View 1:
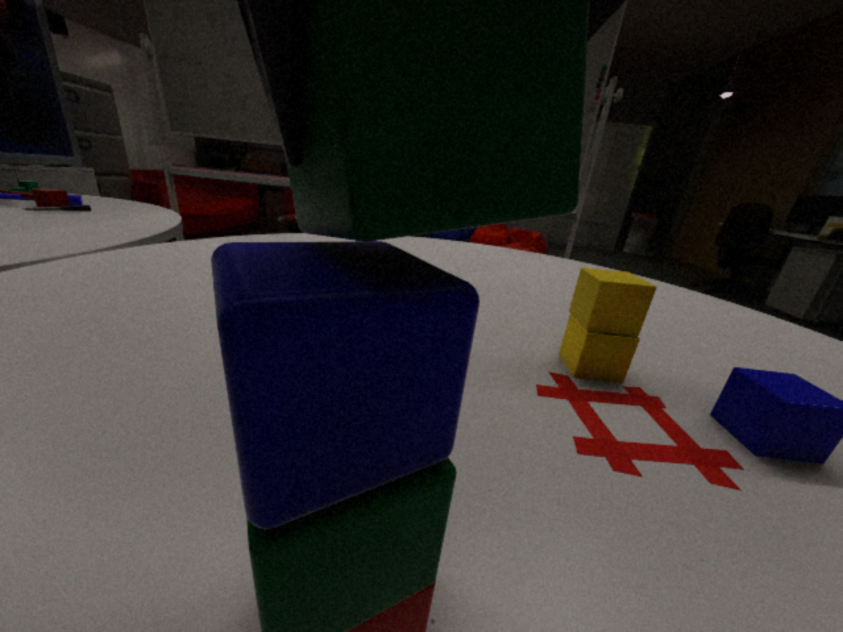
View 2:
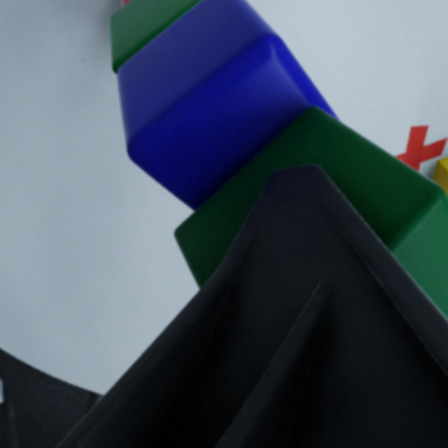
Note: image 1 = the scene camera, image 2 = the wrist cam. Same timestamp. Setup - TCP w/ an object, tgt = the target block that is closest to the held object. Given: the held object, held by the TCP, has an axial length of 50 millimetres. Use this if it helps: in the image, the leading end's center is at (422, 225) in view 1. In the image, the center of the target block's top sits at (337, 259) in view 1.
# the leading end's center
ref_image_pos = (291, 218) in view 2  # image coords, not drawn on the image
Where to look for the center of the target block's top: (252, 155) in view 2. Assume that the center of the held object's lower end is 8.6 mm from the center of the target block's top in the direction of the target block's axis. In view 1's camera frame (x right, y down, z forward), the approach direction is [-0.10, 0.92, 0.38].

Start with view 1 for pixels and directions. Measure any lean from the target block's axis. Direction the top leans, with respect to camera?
Away from the camera.
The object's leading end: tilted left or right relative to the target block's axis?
right
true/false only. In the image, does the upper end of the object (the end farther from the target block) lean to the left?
true
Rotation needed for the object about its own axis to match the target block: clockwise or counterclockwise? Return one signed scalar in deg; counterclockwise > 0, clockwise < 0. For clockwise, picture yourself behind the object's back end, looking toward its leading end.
1
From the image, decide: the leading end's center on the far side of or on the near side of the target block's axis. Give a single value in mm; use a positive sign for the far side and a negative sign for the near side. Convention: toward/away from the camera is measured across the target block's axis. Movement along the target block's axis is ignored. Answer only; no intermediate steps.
5
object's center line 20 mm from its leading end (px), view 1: (415, 132)
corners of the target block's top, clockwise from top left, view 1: (216, 240), (386, 239), (478, 282), (227, 305)
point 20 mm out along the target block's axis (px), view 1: (337, 164)
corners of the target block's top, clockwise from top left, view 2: (130, 158), (276, 41), (355, 150), (236, 241)
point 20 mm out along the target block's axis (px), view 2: (279, 203)
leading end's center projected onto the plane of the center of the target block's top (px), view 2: (280, 199)
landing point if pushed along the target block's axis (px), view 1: (419, 260)
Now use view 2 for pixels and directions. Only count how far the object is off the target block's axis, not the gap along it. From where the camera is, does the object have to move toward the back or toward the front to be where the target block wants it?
front
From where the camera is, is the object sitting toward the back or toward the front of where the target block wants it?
back
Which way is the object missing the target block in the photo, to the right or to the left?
It's missing it to the right.
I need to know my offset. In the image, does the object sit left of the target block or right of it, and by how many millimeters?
Right of it, 1 mm
